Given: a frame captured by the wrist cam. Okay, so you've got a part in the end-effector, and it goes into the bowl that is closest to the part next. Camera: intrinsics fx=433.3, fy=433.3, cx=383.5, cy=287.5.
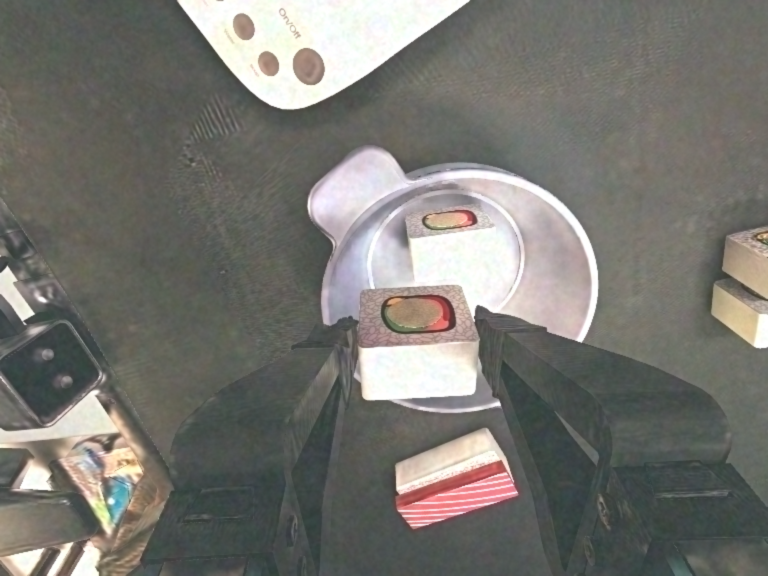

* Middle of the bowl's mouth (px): (460, 310)
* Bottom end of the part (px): (405, 308)
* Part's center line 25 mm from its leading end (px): (410, 342)
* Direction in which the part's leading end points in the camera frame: [-0.03, -0.48, 0.88]
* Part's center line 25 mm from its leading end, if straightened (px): (409, 342)
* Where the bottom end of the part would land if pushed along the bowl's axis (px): (405, 306)
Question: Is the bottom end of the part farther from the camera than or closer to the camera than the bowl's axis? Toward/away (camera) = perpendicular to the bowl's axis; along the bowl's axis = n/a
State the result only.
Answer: Closer
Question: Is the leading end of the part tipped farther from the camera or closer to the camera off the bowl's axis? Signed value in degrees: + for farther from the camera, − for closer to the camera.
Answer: -1
